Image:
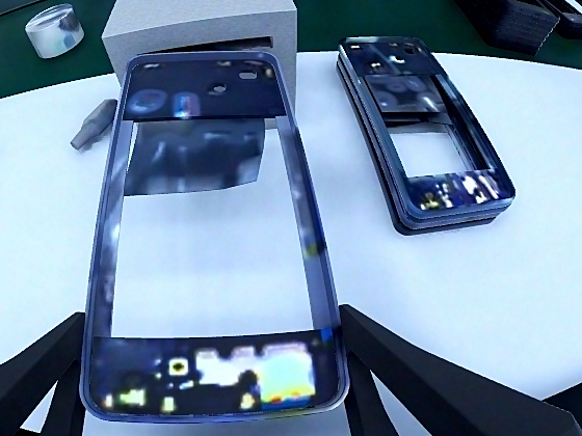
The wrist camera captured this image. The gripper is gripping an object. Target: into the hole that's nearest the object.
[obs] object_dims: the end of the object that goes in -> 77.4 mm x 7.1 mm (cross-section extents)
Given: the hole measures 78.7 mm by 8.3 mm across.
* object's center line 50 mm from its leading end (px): (204, 120)
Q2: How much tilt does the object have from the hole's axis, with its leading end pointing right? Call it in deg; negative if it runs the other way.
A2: -0.5
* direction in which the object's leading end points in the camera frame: [-0.04, -0.83, 0.56]
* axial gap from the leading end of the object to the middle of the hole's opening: 17 mm
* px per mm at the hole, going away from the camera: 1.4
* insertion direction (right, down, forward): [-0.03, -0.83, 0.55]
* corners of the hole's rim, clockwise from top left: (136, 54), (273, 36), (273, 48), (140, 65)
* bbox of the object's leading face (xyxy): [136, 50, 267, 65]
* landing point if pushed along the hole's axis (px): (201, 39)
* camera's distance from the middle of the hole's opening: 21.4 cm
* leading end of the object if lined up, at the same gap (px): (205, 66)
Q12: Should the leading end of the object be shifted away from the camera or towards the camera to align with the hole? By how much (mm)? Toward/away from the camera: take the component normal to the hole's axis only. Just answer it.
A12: away, 7 mm
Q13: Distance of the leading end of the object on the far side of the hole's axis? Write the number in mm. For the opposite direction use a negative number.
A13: -7
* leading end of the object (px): (202, 56)
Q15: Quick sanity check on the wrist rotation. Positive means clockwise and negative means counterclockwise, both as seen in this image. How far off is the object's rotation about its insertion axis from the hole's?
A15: 7.8°
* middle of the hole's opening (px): (204, 49)
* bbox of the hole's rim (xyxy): [136, 36, 273, 65]
